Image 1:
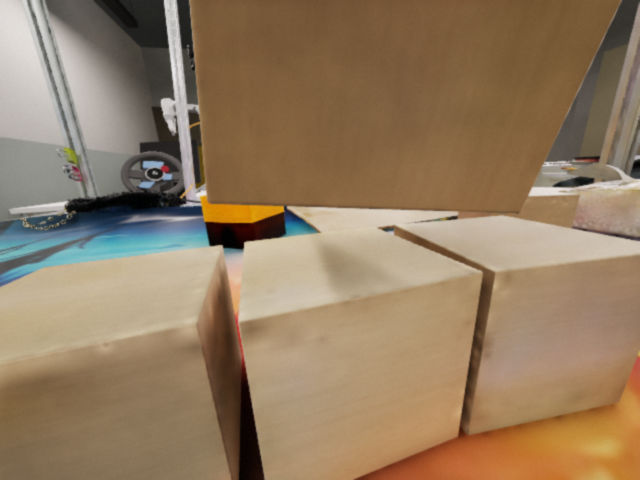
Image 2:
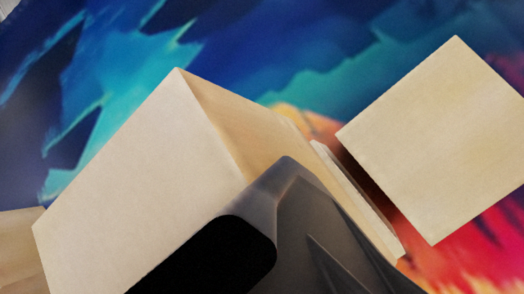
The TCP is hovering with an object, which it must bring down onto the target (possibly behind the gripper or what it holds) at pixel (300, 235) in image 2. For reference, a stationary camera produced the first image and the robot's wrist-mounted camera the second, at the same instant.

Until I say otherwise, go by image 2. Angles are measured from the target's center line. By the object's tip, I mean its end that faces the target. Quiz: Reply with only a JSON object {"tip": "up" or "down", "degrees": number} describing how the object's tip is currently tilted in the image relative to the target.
{"tip": "down", "degrees": 4.0}

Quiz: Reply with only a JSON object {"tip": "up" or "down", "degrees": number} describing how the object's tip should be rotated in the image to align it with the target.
{"tip": "up", "degrees": 4.0}

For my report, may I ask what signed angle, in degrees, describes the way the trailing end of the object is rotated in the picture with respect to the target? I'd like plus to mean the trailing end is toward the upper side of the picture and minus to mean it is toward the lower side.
+4.0°

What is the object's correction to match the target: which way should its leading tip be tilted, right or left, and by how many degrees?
Left, 11.6 degrees

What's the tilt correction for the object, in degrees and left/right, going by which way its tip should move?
11.6° left

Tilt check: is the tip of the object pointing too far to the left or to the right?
right

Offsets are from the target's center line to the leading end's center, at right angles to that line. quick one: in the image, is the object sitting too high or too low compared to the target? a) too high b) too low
a

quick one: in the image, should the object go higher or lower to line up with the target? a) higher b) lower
b

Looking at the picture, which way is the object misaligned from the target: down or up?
Up

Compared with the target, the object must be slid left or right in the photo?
Right

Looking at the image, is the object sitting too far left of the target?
Yes
